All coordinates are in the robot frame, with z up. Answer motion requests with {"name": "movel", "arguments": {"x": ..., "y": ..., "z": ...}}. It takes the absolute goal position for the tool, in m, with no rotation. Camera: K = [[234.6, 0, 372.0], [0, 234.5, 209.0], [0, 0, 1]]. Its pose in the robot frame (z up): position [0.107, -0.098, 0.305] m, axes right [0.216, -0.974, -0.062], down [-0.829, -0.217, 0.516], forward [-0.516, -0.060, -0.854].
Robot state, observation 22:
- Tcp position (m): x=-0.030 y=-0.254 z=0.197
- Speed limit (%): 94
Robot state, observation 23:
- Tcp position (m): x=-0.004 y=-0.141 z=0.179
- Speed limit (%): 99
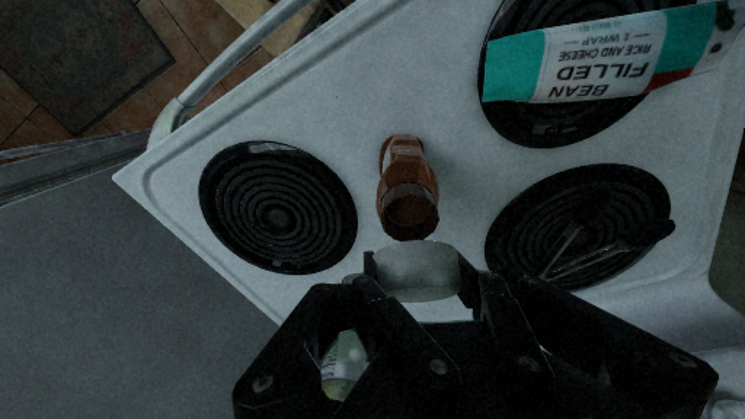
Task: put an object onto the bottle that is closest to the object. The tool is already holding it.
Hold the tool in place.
{"name": "movel", "arguments": {"x": -0.004, "y": -0.141, "z": 0.179}}
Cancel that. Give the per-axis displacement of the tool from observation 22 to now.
x=0.026 y=0.113 z=-0.018
